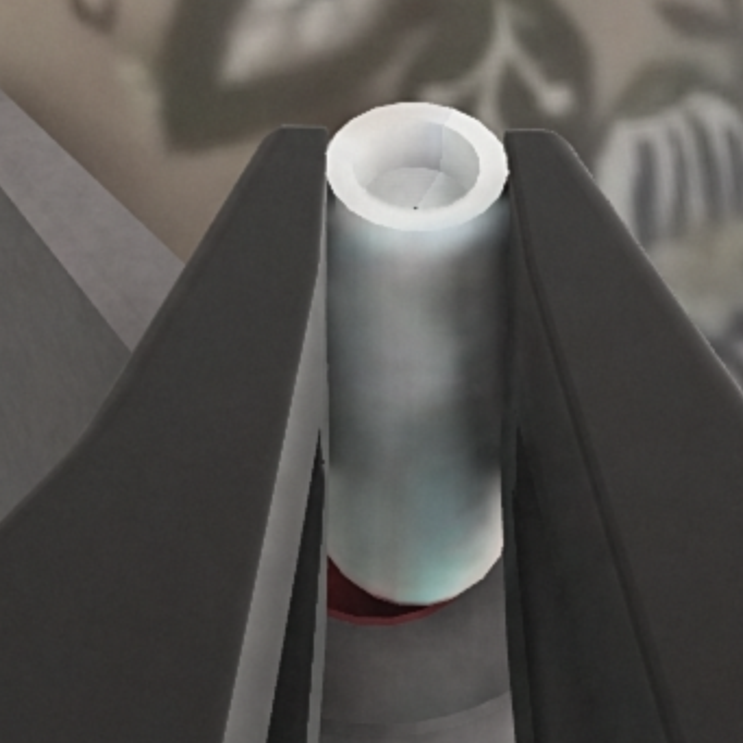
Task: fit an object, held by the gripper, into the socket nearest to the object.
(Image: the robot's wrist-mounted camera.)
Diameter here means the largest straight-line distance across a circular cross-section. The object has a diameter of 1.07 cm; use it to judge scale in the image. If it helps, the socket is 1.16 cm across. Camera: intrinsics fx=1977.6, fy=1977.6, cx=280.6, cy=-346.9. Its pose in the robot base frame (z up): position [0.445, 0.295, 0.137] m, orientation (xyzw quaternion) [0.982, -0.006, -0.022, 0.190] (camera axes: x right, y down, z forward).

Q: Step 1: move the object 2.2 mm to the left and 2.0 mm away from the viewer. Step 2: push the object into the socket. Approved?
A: Not yet. Swing the object's back end 6.9° away from the viewer, pivoting on its leading end. Then make that move, and slide it straight in.

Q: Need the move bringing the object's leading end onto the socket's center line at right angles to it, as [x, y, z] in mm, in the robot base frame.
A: [-2.1, 0.0, -2.1]

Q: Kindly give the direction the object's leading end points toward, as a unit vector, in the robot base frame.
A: [0.00, -0.99, -0.12]

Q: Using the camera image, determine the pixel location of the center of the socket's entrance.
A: (374, 536)

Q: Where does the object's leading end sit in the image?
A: (411, 534)

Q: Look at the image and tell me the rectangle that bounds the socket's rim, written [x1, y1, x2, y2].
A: [276, 463, 473, 617]

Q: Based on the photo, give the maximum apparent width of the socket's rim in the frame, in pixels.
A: 196

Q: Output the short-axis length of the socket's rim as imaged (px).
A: 154

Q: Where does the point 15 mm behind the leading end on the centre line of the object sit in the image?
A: (414, 349)

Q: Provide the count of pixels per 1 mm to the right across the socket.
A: 17.0

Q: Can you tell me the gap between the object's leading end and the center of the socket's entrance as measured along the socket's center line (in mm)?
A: 2.4

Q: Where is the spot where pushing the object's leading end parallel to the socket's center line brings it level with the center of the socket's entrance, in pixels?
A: (411, 565)
